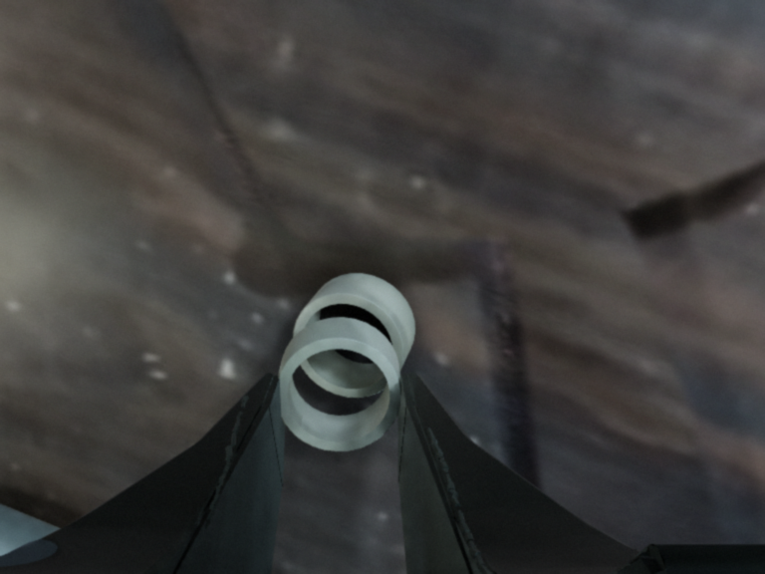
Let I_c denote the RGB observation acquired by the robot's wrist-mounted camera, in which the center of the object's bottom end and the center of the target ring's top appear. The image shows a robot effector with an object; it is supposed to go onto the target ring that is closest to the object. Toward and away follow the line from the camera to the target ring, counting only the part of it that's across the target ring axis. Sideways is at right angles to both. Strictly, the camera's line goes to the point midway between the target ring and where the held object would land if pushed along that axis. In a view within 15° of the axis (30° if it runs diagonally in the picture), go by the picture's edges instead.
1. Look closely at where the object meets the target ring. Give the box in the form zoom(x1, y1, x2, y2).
zoom(210, 240, 460, 490)
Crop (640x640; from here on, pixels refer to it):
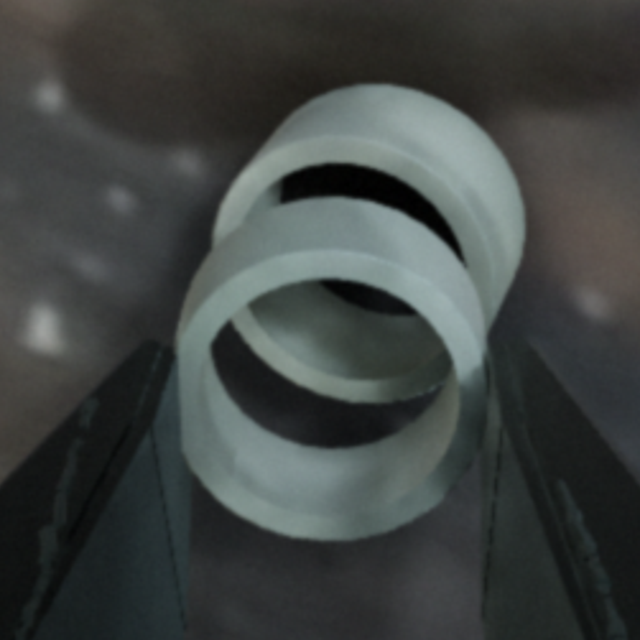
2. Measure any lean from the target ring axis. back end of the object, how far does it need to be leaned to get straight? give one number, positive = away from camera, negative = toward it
+10°
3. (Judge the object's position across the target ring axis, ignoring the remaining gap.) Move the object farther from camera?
No
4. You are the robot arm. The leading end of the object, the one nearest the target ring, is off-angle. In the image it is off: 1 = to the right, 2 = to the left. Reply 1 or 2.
2
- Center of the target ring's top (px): [350, 274]
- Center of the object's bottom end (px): [333, 337]
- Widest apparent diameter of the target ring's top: 296 px
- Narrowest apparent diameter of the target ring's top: 257 px
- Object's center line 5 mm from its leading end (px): [330, 368]
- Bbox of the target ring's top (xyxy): [209, 135, 494, 404]
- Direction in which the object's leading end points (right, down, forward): [-0.02, -0.32, 0.95]
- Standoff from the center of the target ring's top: 5.1 mm
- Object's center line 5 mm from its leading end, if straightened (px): [312, 371]
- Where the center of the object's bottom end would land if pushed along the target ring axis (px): [353, 305]
